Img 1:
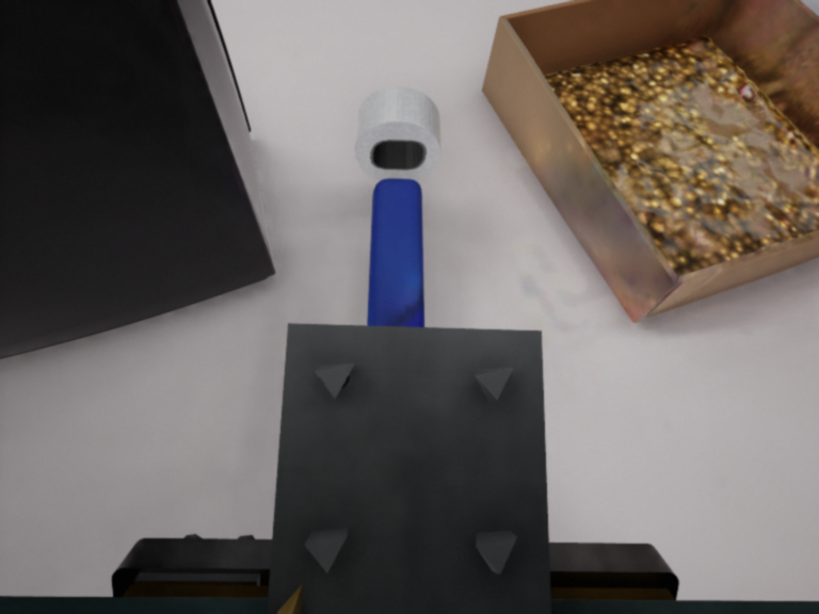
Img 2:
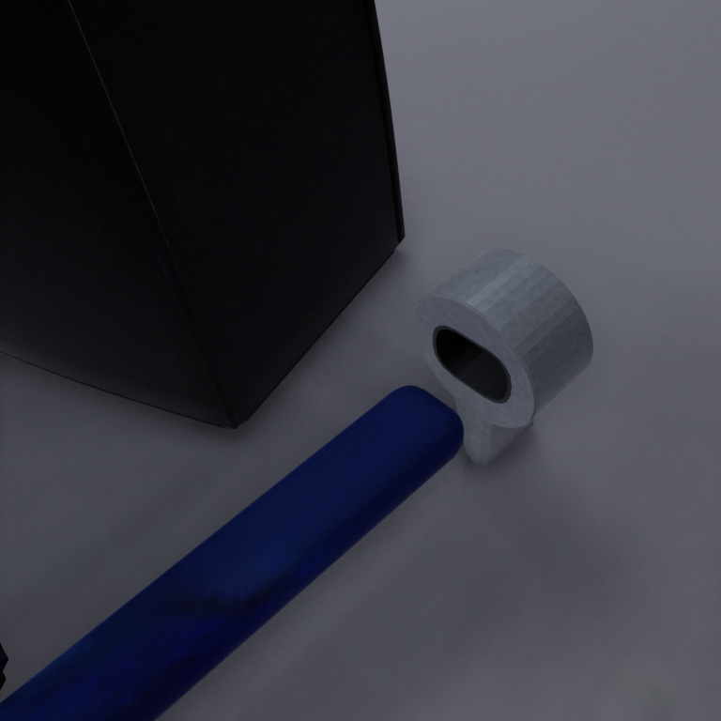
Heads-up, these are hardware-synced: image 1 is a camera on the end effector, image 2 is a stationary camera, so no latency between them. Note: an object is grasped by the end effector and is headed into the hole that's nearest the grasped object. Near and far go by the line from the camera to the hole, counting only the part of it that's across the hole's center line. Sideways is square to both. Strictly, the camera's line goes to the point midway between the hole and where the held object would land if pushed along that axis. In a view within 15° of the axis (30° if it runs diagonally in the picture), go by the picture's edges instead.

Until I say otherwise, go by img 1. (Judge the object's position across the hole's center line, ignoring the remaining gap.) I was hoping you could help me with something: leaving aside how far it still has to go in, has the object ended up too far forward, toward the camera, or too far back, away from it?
back

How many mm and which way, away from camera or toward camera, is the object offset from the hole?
6.4 mm away from the camera.

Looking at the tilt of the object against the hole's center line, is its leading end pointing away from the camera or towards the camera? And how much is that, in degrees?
Away, 1°
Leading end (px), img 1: (397, 184)
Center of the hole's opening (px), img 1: (398, 155)
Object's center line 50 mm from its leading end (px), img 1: (395, 296)
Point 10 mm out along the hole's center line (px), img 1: (398, 175)
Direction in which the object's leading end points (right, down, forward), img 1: [0.00, -0.88, 0.48]
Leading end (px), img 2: (441, 408)
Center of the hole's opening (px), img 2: (470, 364)
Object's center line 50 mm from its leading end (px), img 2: (250, 568)
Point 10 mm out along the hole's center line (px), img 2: (436, 392)
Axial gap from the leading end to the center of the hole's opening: 8.8 mm
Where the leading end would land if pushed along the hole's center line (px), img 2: (470, 383)
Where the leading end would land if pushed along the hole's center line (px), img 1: (397, 167)

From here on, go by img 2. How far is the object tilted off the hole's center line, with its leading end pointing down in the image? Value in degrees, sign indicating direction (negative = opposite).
+1
